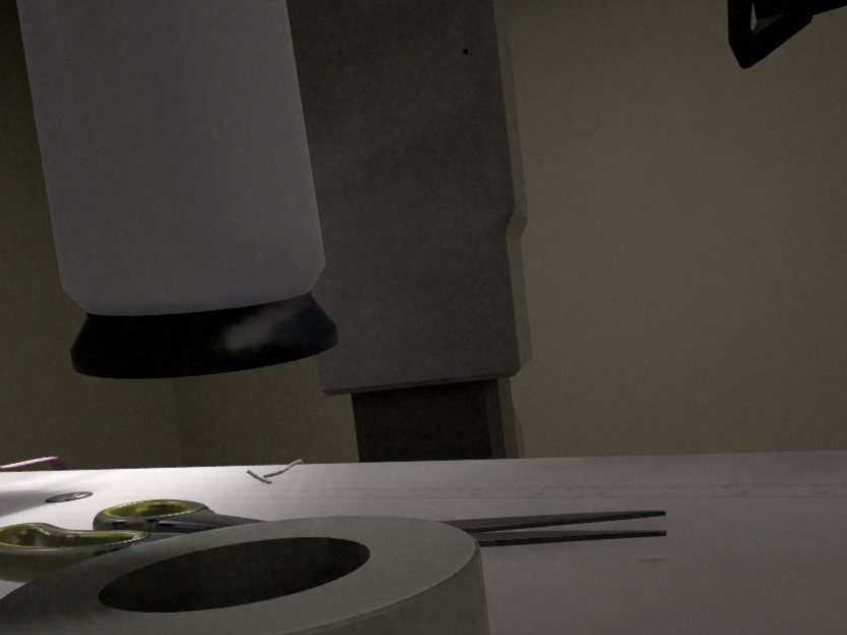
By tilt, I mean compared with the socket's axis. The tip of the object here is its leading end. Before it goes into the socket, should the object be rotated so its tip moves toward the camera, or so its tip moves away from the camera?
It should be rotated so its tip moves toward the camera.

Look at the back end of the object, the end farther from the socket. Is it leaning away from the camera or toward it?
Toward it

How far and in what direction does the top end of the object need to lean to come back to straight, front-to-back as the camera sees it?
8° away from the camera
